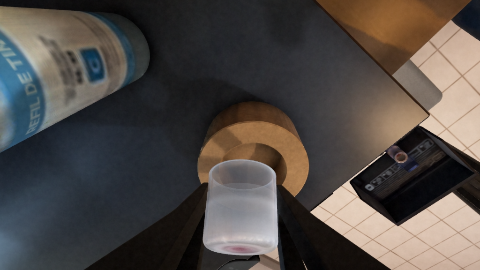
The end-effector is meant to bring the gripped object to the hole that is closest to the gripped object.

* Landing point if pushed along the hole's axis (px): (242,165)
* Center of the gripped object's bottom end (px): (242,176)
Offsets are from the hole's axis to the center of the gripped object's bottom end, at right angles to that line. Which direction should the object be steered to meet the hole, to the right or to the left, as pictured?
It should be steered to the right.
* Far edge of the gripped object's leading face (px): (243,190)
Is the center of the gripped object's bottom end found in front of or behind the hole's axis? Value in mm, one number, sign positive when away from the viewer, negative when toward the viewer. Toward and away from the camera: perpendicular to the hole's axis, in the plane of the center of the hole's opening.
-4.7
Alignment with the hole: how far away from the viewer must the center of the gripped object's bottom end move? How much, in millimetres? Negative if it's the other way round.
4.7
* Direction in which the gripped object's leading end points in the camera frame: [0.03, -0.79, 0.61]
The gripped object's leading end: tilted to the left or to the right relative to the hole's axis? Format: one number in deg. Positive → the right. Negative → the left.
1.3
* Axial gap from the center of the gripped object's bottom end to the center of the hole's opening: 9.8 mm
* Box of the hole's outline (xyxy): [218, 142, 286, 198]
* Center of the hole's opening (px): (252,172)
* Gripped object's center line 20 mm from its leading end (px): (241,214)
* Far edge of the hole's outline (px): (252,198)
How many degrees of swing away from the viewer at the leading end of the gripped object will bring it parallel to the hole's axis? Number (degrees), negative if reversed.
25.2
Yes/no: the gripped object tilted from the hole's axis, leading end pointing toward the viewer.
Yes
